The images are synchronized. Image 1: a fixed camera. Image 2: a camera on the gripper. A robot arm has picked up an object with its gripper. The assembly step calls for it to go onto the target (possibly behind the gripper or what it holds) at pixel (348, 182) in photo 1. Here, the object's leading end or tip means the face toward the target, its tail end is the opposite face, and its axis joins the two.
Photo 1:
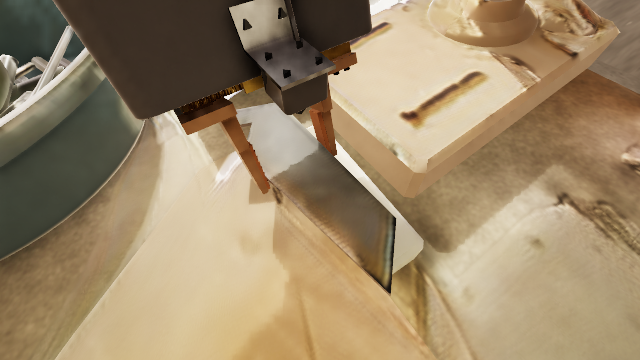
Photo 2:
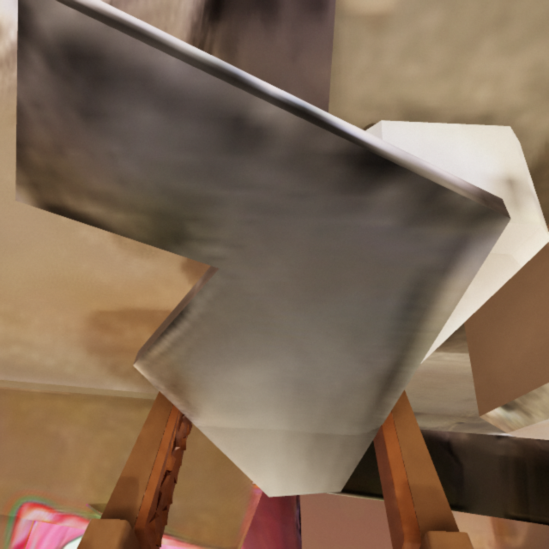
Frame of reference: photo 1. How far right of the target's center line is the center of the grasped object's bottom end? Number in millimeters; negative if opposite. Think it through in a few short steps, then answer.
Leading end at [297, 170], target at [348, 182]
Gap along the axis ≈ 25.4 mm
Pushed straight on, it lands at [302, 188]
Its miss has a component of 46.4 px left
Scale that way ≈ 1.28 px/mm
Offset = 46.4 / 1.28 = 36.2 mm
Final answer: -36.2
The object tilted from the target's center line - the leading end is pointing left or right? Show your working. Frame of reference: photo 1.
Leading end at [297, 170]
10 mm back along its center line: [294, 161]
If it were straight, that would be at [295, 162]
The difference has a component of 1.0 px left
At about 1.49 px/mm, that's 1.0 / 1.49 = 0.7 mm
Its tail end leans asin(0.7 / 10) = 4° that way, so its leading end points right
Final answer: Right
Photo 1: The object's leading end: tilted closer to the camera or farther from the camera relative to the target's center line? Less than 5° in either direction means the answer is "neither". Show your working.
If it were straight, the object would be seen about 35° from end-on
It's seen about 43° from end-on
Its tail end leans 43 - 35 = 8° farther from the camera, so its leading end points closer to the camera
Final answer: Closer
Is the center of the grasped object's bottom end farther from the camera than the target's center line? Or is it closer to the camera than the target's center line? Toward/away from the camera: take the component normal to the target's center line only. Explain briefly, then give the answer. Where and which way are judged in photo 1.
Photo 1: leading end at [297, 170], target at [348, 182]
Photo 2: leading end at [272, 423], target at [379, 360]
Let g be the gap along the axis, d the offset away from photo 1's camera, and s the offset to the right in photo 1
s ≈ -36.2 mm
In photo 1 it looks 5.8 mm out along the axis: 0.52 g + 0.84 d + 0.14 s = 5.8
In photo 2 it looks 17.4 mm out along the axis: 0.95 g - 0.23 d + 0.2 s = 17.4
Solving: g = 25.3 mm, d = -2.7 mm
Final answer: Closer
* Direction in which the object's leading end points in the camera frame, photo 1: [0.13, 0.63, 0.77]
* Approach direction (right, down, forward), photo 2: [0.09, -0.86, 0.50]
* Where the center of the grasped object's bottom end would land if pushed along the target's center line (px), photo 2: [280, 335]
